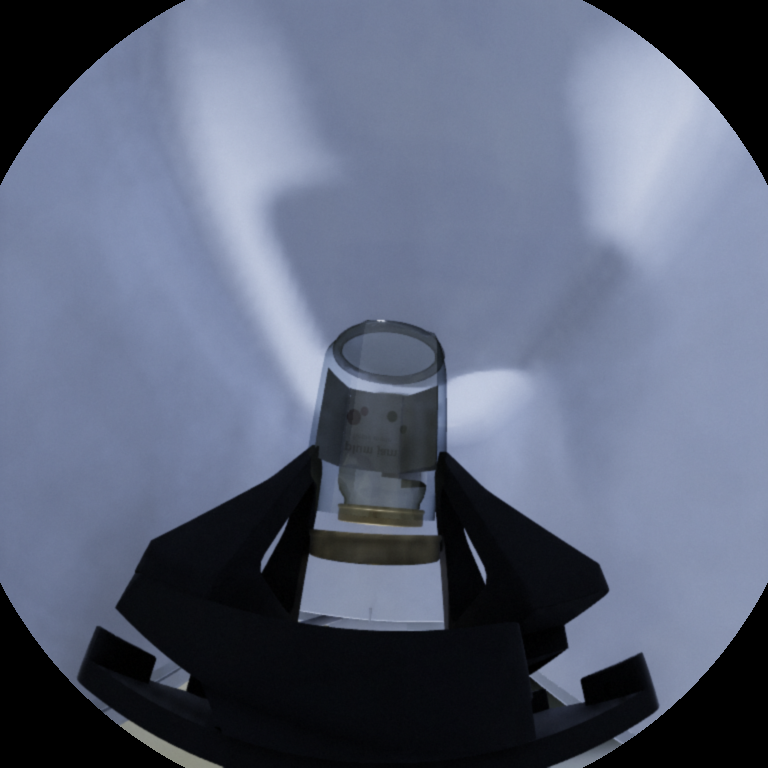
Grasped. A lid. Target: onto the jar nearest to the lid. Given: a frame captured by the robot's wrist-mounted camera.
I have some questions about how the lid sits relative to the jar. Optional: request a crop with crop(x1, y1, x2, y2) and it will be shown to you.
crop(280, 450, 500, 670)
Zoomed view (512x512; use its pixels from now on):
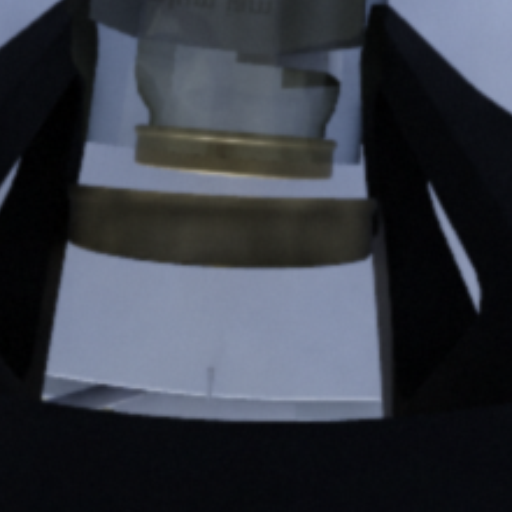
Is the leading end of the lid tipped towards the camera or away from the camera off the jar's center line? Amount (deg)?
4 degrees away
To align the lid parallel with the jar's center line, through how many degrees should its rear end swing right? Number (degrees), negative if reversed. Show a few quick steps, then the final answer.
Leading end at (222, 196)
10 mm back along its center line: (219, 257)
If it were straight, that would be at (216, 257)
The difference has a component of 2.3 px right
At about 6.48 px/mm, that's 2.3 / 6.48 = 0.4 mm
Its rear end leans asin(0.4 / 10) = 2° that way, so its leading end points left
So: -2
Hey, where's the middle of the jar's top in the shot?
(220, 156)
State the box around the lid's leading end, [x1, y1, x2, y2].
[68, 183, 377, 199]
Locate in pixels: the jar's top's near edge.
(219, 156)
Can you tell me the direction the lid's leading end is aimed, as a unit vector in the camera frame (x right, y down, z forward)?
[0.04, -0.87, 0.49]
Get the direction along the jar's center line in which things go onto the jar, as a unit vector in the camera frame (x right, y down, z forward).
[0.08, -0.90, 0.43]
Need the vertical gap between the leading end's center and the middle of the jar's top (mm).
6.4
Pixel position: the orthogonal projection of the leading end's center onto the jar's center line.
(216, 198)
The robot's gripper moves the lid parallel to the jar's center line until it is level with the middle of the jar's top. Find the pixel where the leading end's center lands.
(225, 157)
